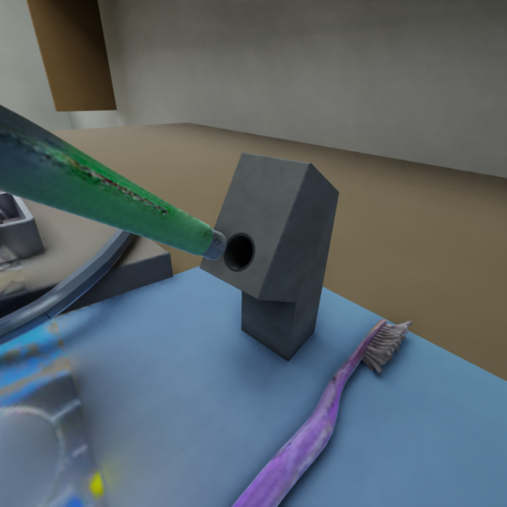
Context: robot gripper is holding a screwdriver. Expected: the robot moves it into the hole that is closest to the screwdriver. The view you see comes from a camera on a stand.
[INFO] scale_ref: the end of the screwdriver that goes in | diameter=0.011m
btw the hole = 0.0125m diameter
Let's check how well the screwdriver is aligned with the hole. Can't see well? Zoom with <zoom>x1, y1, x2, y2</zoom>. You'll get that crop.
<zoom>100, 170, 280, 350</zoom>
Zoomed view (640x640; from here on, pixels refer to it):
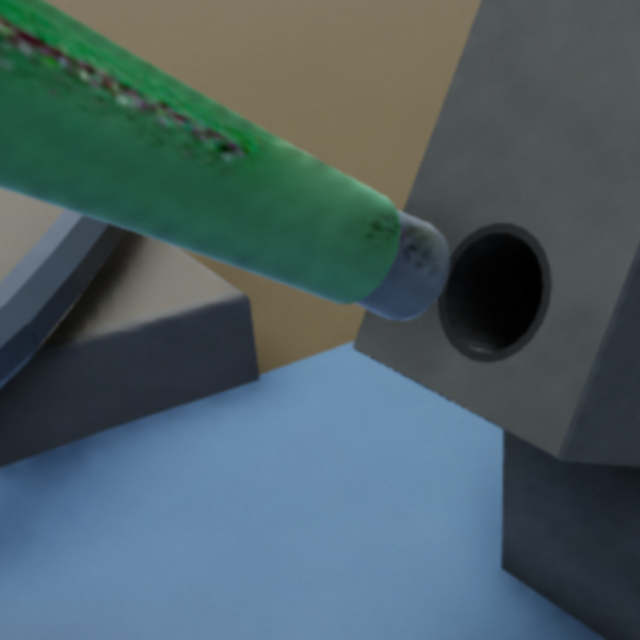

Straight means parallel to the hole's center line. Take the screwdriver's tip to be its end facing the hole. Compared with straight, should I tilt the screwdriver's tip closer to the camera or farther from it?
Farther from the camera.

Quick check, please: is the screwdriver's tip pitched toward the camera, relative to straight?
Yes

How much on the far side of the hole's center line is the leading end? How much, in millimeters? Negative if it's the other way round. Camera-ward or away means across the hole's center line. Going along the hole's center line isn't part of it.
0

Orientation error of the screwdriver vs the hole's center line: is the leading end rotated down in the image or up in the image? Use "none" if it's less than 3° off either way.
down

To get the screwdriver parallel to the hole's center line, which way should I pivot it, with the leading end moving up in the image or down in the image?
up

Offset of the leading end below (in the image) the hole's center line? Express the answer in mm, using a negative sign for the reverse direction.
0
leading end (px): (420, 276)
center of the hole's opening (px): (492, 292)
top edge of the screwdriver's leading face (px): (438, 229)
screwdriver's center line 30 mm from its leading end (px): (138, 150)
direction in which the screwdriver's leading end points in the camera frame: [0.60, 0.29, 0.74]
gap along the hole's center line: 11 mm
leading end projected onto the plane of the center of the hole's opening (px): (493, 297)
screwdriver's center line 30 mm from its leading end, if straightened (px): (144, 198)
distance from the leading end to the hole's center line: 1 mm
